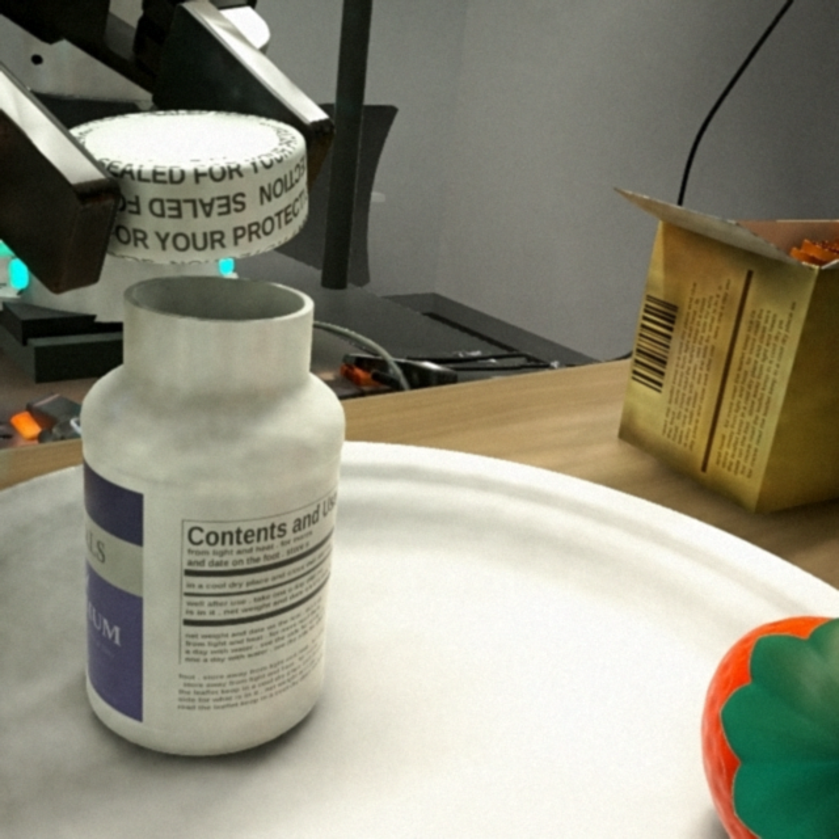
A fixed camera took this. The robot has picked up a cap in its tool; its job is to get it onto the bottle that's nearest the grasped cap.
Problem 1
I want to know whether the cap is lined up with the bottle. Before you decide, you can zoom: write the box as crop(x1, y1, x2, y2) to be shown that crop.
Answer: crop(0, 0, 490, 490)
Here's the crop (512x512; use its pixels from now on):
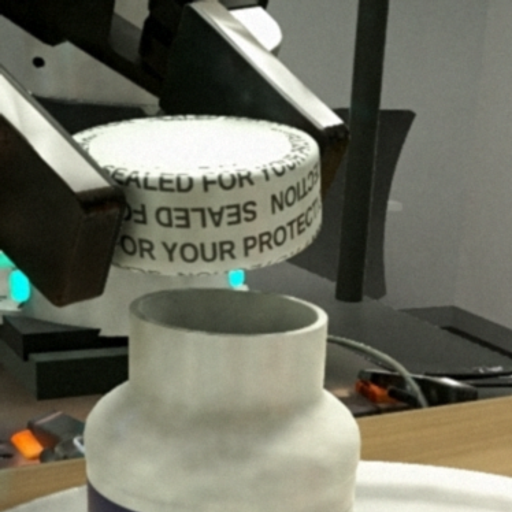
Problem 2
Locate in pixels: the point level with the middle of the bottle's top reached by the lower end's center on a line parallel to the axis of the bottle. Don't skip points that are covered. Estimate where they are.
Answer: (198, 302)
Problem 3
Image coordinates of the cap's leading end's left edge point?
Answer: (74, 239)
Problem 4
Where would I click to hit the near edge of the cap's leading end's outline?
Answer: (198, 279)
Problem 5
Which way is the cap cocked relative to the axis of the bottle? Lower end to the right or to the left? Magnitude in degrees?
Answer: 5.8° right
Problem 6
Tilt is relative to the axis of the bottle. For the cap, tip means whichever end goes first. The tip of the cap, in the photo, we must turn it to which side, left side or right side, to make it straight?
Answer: left
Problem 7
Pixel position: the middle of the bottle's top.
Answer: (230, 309)
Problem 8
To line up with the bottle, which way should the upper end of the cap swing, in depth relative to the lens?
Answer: Away from the lens
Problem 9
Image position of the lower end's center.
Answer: (199, 236)
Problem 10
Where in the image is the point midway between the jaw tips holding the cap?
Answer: (225, 221)
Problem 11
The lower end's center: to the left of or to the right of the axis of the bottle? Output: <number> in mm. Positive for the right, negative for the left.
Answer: -5.2
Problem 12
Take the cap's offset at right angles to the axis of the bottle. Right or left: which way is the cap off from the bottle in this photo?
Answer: It's off to the left.
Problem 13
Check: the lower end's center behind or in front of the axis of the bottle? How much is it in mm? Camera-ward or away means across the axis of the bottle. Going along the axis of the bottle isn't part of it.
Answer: 3.7 mm behind
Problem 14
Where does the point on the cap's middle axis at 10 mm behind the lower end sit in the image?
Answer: (194, 175)
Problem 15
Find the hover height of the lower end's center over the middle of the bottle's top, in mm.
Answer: 11.0
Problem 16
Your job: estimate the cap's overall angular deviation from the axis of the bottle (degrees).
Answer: 9.9
